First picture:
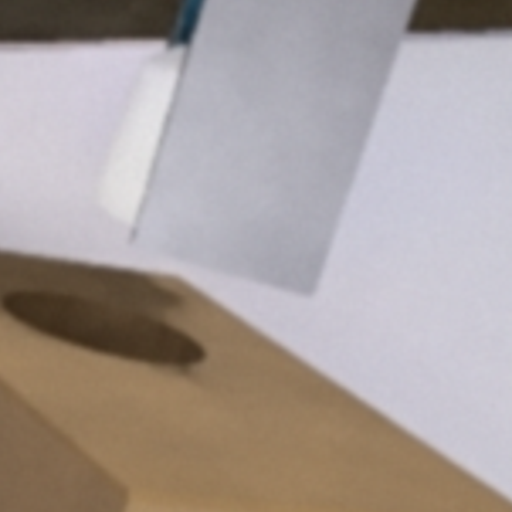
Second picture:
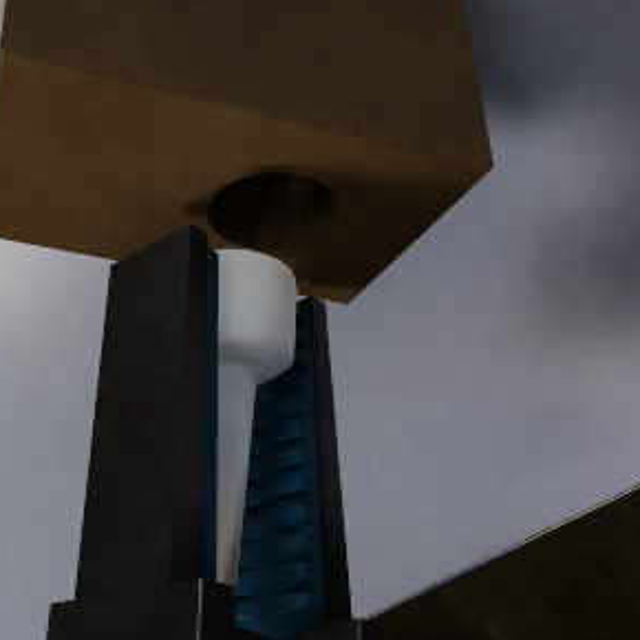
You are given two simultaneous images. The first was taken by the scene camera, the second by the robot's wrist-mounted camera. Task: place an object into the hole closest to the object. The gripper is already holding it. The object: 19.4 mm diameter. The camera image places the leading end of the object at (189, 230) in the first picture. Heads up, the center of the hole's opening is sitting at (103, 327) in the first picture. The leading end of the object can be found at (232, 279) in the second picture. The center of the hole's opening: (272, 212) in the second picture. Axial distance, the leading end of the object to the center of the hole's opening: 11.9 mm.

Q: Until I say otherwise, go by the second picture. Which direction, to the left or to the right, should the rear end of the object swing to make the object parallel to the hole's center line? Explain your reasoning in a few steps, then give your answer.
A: Leading end at (232, 279)
30 mm back along its center line: (223, 468)
If it were straight, that would be at (236, 465)
The difference has a component of 13.0 px to the left
At about 7.17 px/mm, that's 13.0 / 7.17 = 1.8 mm
Its rear end leans asin(1.8 / 30) = 3° that way, so its leading end points to the right
Answer: Right

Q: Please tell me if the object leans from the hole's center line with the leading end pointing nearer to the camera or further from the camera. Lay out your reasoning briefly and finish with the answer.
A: If it were straight, the object would be seen about 59° from end-on
It's seen about 62° from end-on
Its rear end leans 62 - 59 = 3° further from the camera, so its leading end points nearer to the camera
Answer: Nearer
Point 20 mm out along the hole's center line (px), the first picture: (159, 123)
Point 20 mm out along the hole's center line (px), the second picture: (277, 324)
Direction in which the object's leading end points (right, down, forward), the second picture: [0.08, -0.91, 0.41]
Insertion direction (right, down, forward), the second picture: [0.02, -0.89, 0.46]
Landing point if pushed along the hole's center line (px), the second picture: (231, 215)
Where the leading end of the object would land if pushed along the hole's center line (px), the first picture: (155, 350)

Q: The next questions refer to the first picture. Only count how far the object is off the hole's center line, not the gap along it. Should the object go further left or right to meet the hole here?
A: left

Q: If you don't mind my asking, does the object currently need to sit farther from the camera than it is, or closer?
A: farther

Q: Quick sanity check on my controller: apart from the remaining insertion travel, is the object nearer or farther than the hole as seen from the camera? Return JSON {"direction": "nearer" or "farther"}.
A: {"direction": "nearer"}
